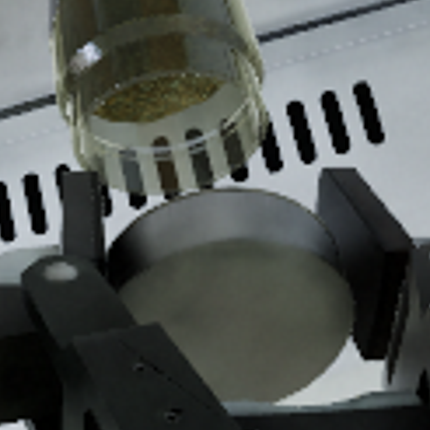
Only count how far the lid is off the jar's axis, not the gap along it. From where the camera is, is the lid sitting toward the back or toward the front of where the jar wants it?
back
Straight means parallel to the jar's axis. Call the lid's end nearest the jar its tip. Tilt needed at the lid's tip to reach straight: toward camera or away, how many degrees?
Toward, 18°
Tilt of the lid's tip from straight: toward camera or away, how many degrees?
Away, 18°
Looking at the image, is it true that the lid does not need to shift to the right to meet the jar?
Yes
